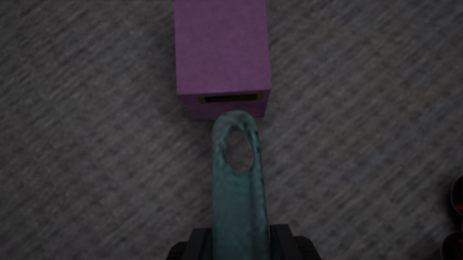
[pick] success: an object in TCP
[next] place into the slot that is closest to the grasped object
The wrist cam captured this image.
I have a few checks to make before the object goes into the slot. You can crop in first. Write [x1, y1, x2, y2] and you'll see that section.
[130, 50, 340, 260]
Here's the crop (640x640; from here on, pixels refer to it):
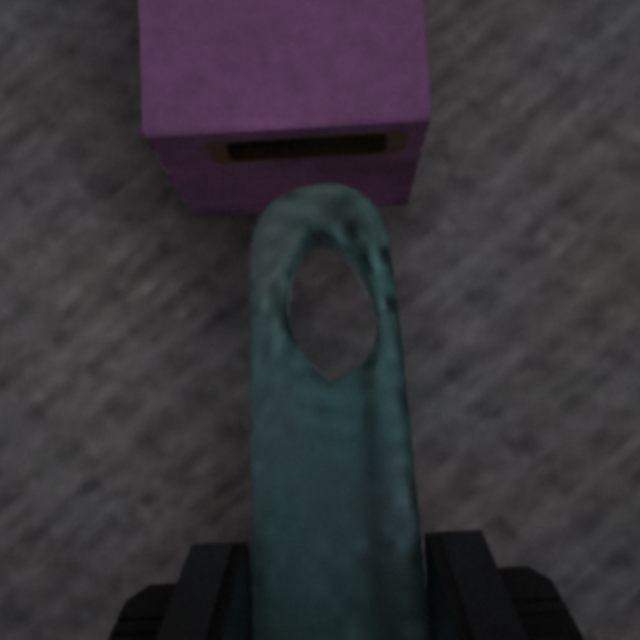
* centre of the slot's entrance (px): (307, 147)
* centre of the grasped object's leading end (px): (318, 190)
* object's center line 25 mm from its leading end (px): (329, 371)
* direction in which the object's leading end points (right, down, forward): [-0.05, -0.96, 0.26]
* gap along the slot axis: 5 mm
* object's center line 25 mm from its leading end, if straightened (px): (329, 373)

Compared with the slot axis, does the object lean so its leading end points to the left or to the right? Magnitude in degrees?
0°

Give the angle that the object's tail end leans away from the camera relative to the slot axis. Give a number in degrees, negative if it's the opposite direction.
-5

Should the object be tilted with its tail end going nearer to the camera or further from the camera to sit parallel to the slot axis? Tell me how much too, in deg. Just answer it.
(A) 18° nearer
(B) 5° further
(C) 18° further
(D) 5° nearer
B

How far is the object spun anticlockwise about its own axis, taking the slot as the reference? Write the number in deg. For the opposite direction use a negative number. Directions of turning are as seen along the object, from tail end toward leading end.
0

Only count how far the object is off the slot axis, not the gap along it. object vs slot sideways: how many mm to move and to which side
1 mm, left

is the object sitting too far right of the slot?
yes
